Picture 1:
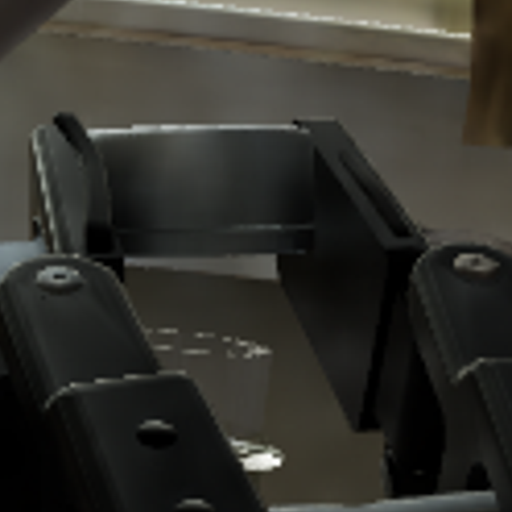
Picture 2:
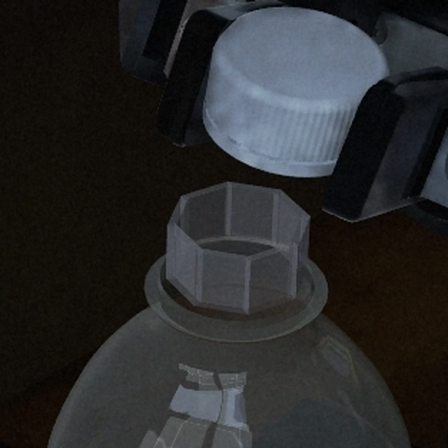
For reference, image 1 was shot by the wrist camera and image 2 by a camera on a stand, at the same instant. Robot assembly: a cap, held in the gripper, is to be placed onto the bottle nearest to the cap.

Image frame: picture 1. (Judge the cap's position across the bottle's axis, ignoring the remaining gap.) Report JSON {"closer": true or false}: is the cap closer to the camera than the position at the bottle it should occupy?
{"closer": true}

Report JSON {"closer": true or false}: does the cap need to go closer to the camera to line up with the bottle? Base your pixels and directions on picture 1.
{"closer": false}

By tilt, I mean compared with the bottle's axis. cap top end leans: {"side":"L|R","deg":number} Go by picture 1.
{"side":"L","deg":8}
